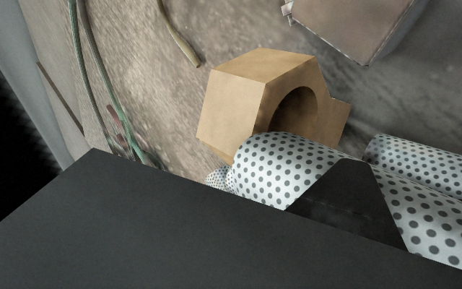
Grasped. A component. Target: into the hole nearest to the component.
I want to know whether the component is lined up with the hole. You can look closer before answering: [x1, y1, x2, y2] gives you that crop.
[130, 39, 380, 289]
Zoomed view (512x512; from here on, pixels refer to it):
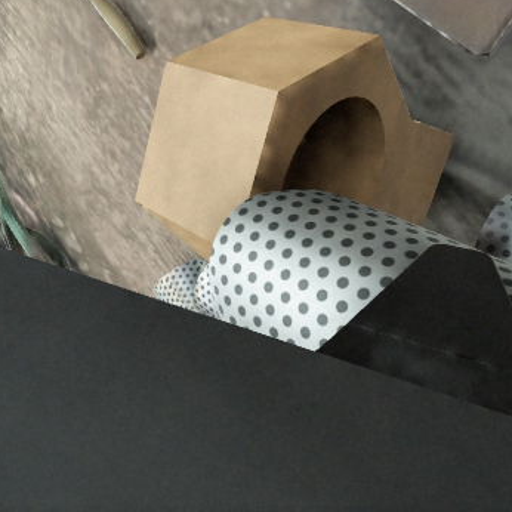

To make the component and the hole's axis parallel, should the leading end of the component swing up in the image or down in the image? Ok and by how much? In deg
Down, 1 deg

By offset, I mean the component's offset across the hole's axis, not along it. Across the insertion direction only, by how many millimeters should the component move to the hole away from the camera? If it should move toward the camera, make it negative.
+22.6 mm
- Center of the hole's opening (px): (335, 182)
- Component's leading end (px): (264, 261)
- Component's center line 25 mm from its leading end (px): (336, 302)
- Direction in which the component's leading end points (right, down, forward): [-0.67, -0.36, 0.65]
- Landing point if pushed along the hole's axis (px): (256, 256)
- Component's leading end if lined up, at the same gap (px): (344, 185)
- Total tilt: 1 deg
